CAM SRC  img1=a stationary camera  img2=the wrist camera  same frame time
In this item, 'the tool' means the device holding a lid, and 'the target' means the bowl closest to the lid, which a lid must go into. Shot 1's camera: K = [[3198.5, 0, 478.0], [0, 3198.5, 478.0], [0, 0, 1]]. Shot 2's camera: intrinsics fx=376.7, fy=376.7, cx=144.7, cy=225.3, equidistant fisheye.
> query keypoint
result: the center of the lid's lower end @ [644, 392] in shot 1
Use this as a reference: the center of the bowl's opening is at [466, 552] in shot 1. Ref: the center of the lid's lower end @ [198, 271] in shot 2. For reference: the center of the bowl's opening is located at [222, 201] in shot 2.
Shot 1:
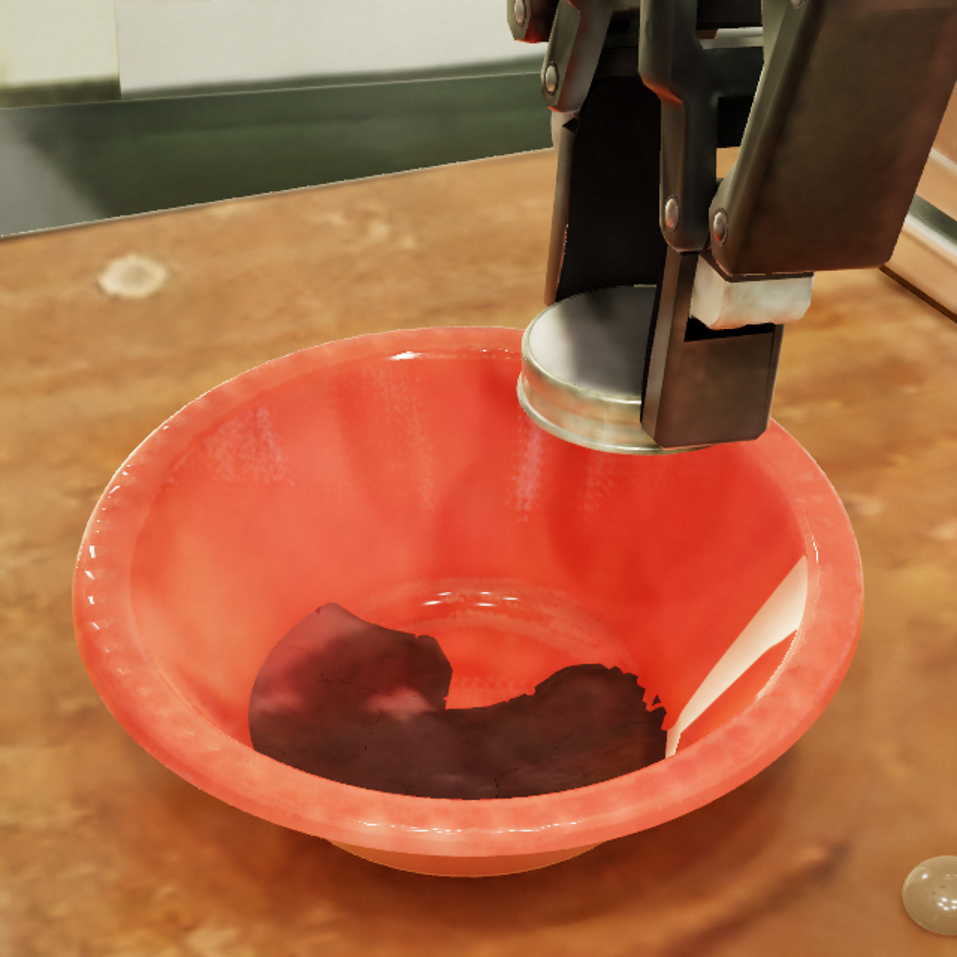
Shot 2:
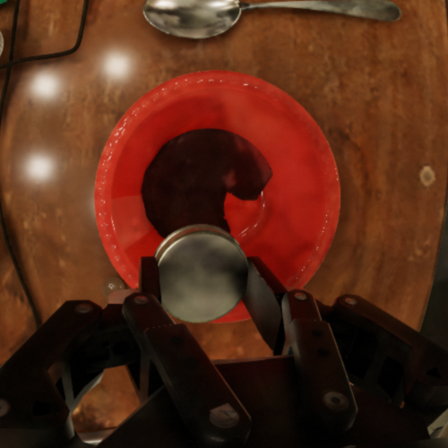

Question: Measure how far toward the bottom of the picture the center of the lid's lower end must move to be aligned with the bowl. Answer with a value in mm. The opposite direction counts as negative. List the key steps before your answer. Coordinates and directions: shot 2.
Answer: Leading end at [198, 271], bowl at [222, 201]
Gap along the axis ≈ 40.6 mm
Pushed straight in, it lands at [197, 250]
Its miss has a component of 49.8 px toward the bottom of the picture
Scale that way ≈ 1.76 px/mm
Offset = 49.8 / 1.76 = 28.3 mm
=> -28.3
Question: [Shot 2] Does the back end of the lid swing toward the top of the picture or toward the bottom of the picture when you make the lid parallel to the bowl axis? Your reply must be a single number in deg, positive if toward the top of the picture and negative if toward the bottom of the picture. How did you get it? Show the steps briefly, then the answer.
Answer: Leading end at [198, 271]
10 mm back along its center line: [202, 278]
If it were straight, that would be at [198, 278]
The difference has a component of 0.6 px toward the bottom of the picture
At about 2.17 px/mm, that's 0.6 / 2.17 = 0.3 mm
Its back end leans asin(0.3 / 10) = 2° that way, so its leading end points toward the top of the picture
=> 2
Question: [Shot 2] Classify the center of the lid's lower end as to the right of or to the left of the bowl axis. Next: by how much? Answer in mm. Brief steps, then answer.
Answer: Leading end at [198, 271], bowl at [222, 201]
Gap along the axis ≈ 40.6 mm
Pushed straight in, it lands at [197, 250]
Its miss has a component of 23.8 px to the left
Scale that way ≈ 1.78 px/mm
Offset = 23.8 / 1.78 = 13.4 mm
=> left, 13.4 mm
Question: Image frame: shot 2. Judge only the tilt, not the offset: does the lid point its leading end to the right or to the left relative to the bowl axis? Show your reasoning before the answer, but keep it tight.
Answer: Leading end at [198, 271]
10 mm back along its center line: [202, 278]
If it were straight, that would be at [198, 278]
The difference has a component of 3.5 px to the right
At about 2.28 px/mm, that's 3.5 / 2.28 = 1.5 mm
Its back end leans asin(1.5 / 10) = 9° that way, so its leading end points to the left
=> left
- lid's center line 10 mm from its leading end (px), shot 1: [645, 343]
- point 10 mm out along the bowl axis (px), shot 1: [466, 511]
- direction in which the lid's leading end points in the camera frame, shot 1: [0.01, 0.85, 0.52]
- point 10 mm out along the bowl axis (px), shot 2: [224, 203]
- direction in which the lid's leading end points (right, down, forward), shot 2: [-0.03, -0.21, 0.98]
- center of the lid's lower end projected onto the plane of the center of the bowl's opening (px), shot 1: [633, 563]
